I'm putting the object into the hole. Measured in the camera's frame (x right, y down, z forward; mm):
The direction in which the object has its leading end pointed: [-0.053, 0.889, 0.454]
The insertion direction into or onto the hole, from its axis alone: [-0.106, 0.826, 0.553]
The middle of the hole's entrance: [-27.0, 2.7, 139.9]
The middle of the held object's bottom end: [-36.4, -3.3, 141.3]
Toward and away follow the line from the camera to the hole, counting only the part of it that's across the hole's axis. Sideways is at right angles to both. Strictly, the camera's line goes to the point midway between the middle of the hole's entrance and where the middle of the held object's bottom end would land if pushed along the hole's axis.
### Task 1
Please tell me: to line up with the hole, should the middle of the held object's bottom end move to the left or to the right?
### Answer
right
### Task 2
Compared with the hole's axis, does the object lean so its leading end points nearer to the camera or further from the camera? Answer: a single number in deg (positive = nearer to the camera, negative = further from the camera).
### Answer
+7
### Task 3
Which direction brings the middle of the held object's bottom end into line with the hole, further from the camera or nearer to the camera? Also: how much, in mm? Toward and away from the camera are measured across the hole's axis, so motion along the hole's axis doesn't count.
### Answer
nearer, 6.3 mm
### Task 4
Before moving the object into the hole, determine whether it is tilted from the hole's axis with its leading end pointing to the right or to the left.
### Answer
right
